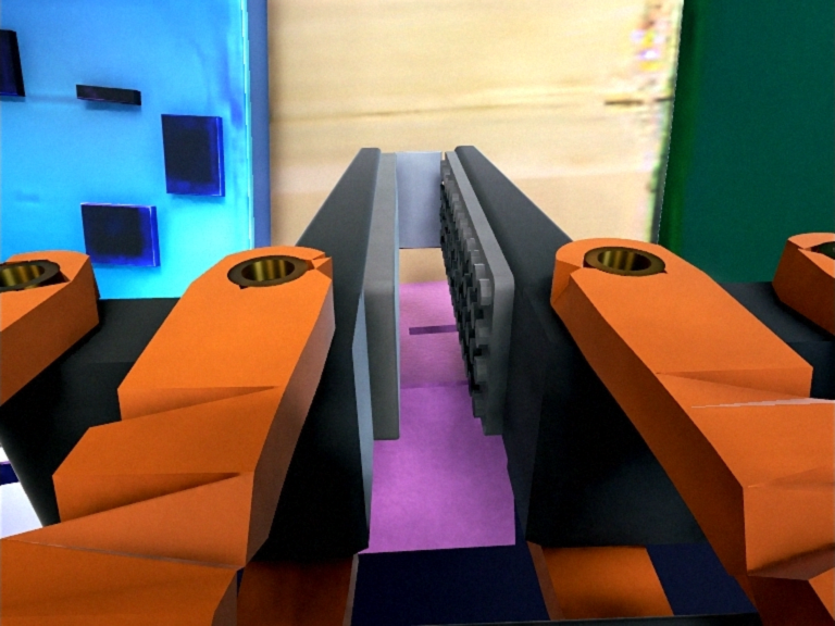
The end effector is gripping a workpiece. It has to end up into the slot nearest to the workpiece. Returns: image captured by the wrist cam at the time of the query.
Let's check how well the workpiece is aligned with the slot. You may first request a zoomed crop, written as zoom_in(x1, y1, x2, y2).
zoom_in(260, 90, 540, 370)
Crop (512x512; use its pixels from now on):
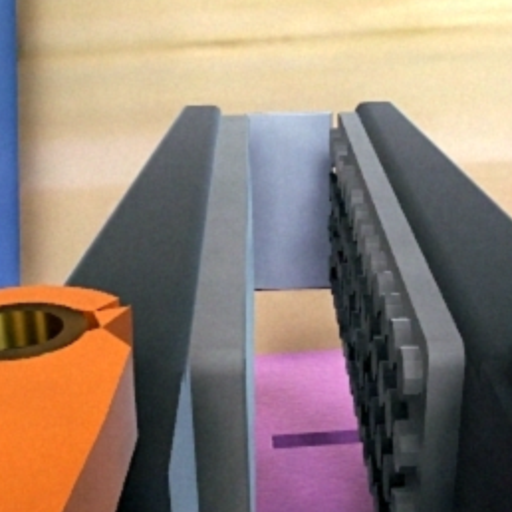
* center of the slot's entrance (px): (322, 438)
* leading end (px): (291, 288)
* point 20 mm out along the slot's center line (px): (311, 283)
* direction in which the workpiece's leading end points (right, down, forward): [0.02, 0.97, 0.24]
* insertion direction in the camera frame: [0.07, 0.97, 0.25]
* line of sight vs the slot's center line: 74 degrees
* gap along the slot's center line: 20.2 mm
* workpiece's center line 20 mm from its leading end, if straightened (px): (278, 113)
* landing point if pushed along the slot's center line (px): (302, 451)
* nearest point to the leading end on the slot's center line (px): (311, 282)
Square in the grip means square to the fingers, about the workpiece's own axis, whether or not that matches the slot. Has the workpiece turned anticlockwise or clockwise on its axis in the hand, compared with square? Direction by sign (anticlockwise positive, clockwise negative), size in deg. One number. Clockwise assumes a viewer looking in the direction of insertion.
1
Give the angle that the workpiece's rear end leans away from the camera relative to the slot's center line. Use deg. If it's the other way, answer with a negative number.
0
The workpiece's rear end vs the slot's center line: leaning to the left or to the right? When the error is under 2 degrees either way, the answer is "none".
right
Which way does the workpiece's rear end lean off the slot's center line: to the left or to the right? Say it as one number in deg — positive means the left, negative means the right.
-3
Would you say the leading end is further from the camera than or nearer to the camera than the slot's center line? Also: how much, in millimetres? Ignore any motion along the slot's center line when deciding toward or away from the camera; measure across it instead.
nearer, 5.0 mm
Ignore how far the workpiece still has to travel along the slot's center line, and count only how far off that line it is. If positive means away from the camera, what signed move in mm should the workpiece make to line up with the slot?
+5.0 mm
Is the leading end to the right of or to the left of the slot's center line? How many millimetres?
left, 2.5 mm
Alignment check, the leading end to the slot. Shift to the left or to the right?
right
